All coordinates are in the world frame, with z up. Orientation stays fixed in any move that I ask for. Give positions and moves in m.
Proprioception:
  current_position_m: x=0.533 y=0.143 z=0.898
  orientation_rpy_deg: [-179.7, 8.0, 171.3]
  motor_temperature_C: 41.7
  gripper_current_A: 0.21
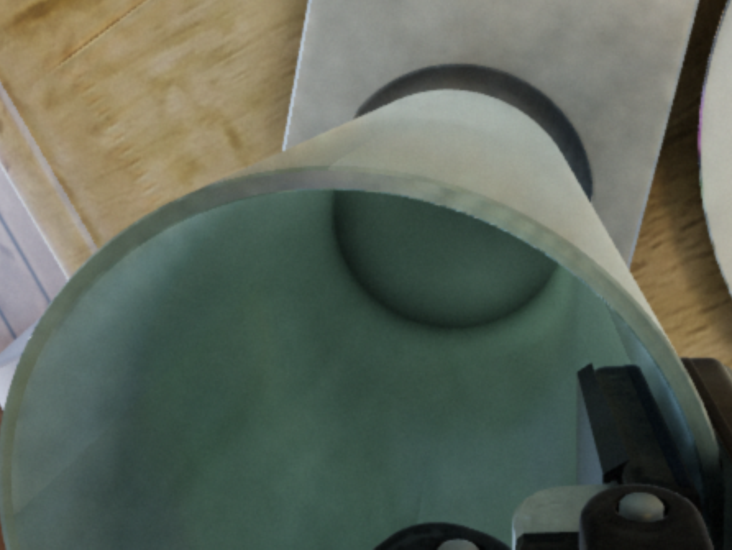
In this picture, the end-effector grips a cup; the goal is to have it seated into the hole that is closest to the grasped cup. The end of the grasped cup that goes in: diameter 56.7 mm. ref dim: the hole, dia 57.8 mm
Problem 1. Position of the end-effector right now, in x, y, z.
x=0.533 y=0.143 z=0.898
